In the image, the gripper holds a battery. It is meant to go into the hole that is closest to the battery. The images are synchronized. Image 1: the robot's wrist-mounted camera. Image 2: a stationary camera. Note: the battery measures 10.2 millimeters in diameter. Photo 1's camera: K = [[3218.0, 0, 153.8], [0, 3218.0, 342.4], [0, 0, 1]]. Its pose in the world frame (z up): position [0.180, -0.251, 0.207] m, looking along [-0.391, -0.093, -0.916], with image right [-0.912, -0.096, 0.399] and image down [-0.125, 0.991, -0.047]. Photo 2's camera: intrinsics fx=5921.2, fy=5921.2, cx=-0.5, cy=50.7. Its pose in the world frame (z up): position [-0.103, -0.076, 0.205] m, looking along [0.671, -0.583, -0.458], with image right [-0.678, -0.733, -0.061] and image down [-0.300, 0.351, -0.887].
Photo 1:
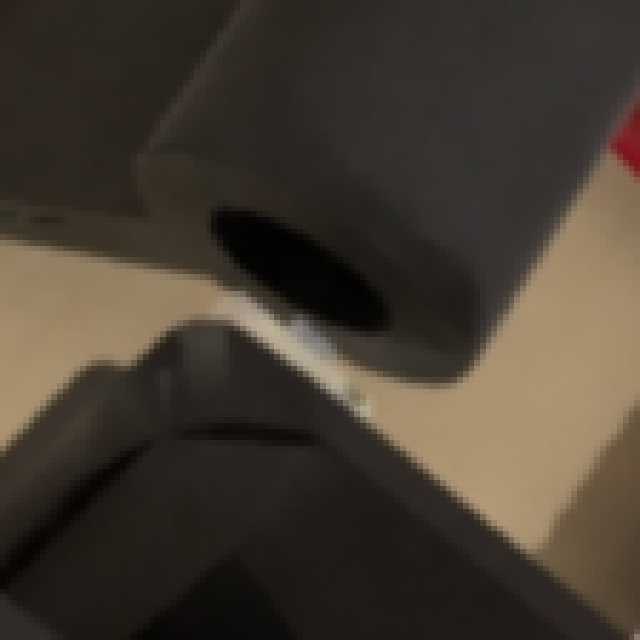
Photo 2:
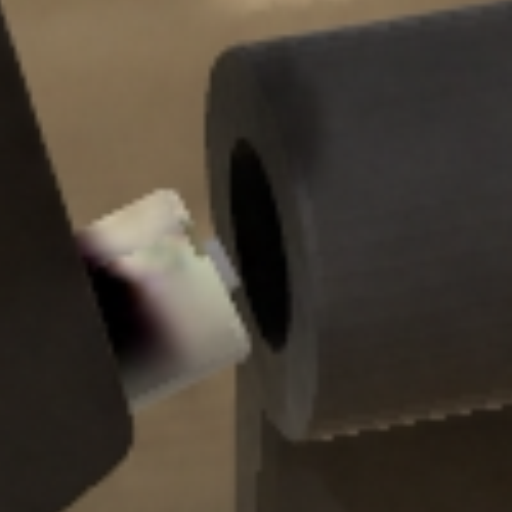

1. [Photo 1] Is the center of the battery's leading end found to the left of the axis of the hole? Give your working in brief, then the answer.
Leading end at (317, 333), hole at (299, 272)
Gap along the axis ≈ 2.4 mm
Pushed straight in, it lands at (339, 298)
Its miss has a component of 46.9 px to the right
Scale that way ≈ 17.83 px/mm
Offset = 46.9 / 17.83 = 2.6 mm
Answer: no
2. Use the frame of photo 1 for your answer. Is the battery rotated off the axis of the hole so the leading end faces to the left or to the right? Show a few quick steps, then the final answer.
Leading end at (317, 333)
10 mm back along its center line: (203, 470)
If it were straight, that would be at (224, 479)
The difference has a component of 23.2 px to the left
At about 18.01 px/mm, that's 23.2 / 18.01 = 1.3 mm
Its back end leans asin(1.3 / 10) = 7° that way, so its leading end points to the right
Answer: right
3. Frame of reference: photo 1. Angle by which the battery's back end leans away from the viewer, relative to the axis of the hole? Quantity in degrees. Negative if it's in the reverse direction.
18
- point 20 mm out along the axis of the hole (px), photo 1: (112, 567)
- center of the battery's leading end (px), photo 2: (228, 260)
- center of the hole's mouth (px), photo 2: (259, 245)
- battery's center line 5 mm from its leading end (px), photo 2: (146, 301)
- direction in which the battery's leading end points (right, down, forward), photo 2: [0.90, -0.44, 0.01]
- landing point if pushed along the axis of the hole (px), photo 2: (271, 253)
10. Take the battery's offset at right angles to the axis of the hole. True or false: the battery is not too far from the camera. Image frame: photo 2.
True
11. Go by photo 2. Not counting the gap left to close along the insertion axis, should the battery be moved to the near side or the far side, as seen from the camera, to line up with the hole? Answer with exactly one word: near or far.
far
